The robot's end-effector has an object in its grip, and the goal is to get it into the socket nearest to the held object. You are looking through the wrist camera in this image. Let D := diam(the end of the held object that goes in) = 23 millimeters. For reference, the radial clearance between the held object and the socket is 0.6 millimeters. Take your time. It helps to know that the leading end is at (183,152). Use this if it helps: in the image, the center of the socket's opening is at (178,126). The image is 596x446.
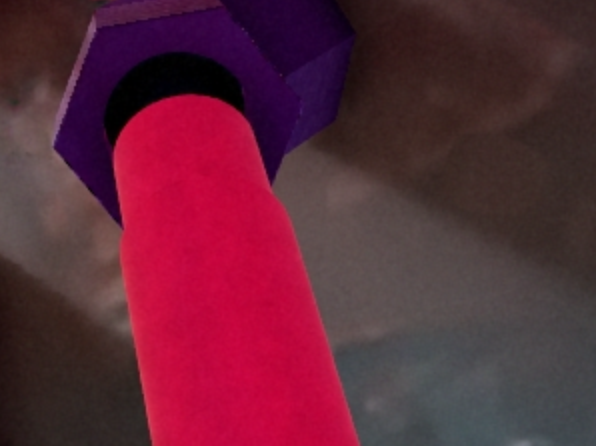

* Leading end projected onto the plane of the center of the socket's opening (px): (181,144)

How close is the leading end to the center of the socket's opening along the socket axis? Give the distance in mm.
Hard to tell when looking along the axis: roughly 0 to 28 mm. A look from the side would help.

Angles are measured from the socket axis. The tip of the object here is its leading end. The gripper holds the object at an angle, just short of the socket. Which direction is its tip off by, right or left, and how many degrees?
Left, 5 degrees

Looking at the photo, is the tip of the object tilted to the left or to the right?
To the left.
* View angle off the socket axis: 10°

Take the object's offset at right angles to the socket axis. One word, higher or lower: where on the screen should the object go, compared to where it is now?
higher

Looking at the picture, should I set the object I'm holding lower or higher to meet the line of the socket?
higher

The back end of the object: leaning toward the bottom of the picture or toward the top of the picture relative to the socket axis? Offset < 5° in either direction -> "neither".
Down
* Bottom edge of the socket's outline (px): (176,199)
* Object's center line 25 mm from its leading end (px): (206,247)
